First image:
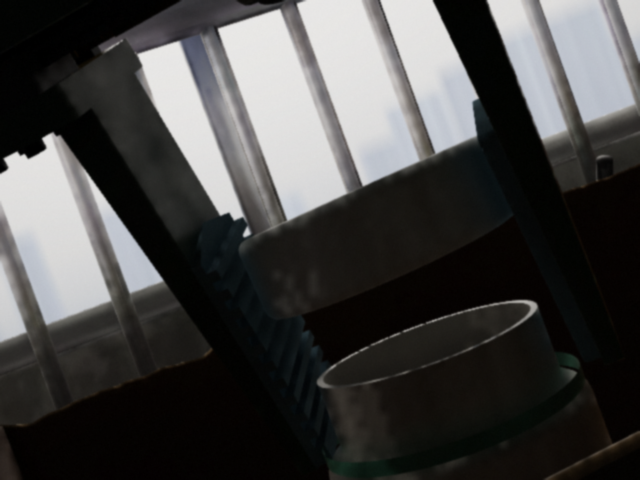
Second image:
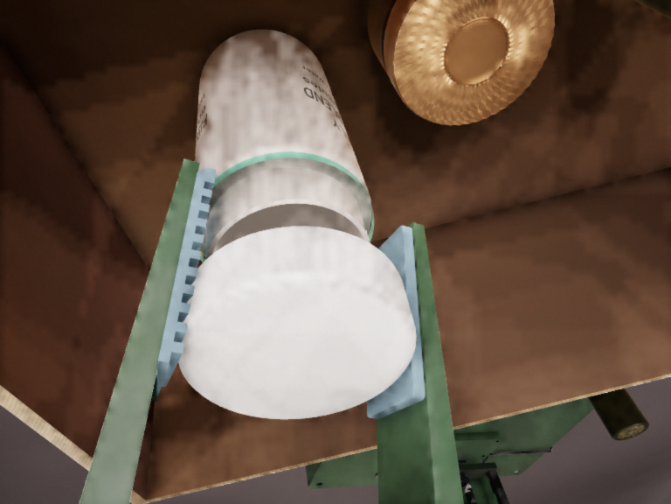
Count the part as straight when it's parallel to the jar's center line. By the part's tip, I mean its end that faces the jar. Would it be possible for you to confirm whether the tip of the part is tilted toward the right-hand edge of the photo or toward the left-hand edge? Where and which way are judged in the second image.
It is tilted toward the right-hand edge.

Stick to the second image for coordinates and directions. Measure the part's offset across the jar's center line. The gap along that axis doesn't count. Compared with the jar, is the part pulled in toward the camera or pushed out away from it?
Pulled in

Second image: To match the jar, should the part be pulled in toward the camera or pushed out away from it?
Pushed out

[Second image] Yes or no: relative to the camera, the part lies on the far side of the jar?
No
